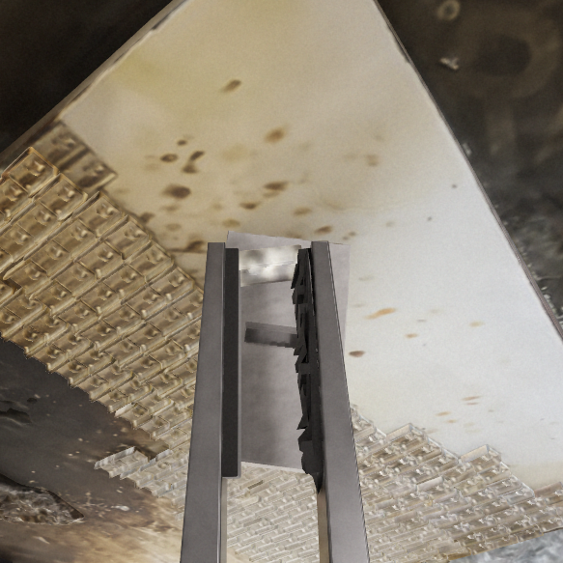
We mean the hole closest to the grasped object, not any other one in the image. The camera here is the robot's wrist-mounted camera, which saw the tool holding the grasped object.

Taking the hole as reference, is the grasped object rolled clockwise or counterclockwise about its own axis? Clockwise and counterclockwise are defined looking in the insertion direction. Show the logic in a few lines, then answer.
Across its leading end, its midline runs from (236, 279) to (299, 272)
Matched to the hole, that would run from (236, 272) to (299, 279)
So it's rolled about 14° counterclockwise
=> counterclockwise
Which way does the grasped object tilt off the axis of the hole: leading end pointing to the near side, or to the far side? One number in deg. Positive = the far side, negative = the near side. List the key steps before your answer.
If it were straight, the grasped object would be seen about 21° from end-on
It's seen about 20° from end-on
Its back end leans 21 - 20 = 1° to the near side, so its leading end points to the far side
=> 1
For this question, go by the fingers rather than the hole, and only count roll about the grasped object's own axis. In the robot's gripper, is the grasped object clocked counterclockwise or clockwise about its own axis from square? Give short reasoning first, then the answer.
Across its leading end, its midline runs from (236, 279) to (299, 272)
Square in the fingers, that would run from (236, 276) to (299, 275)
So it's rolled about 6° counterclockwise
=> counterclockwise
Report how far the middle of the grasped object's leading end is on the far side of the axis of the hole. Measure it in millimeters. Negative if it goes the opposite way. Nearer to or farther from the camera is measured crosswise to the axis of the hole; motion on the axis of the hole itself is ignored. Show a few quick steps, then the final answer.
Leading end at (267, 275), hole at (273, 335)
Gap along the axis ≈ 33.3 mm
Pushed straight in, it lands at (266, 314)
Its miss has a component of 20.0 px to the far side
Scale that way ≈ 3.24 px/mm
Offset = 20.0 / 3.24 = 6.2 mm
=> 6.2
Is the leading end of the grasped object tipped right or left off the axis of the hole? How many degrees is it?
0°
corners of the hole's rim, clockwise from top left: (245, 321), (303, 328), (301, 349), (242, 341)
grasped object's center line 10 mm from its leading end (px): (268, 260)
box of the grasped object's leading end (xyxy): [235, 263, 300, 288]
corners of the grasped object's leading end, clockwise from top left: (235, 271), (297, 263), (300, 280), (237, 288)
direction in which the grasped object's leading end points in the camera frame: [-0.02, 0.42, 0.91]
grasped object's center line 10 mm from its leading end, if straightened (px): (268, 260)
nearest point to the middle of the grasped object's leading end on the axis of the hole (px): (276, 300)
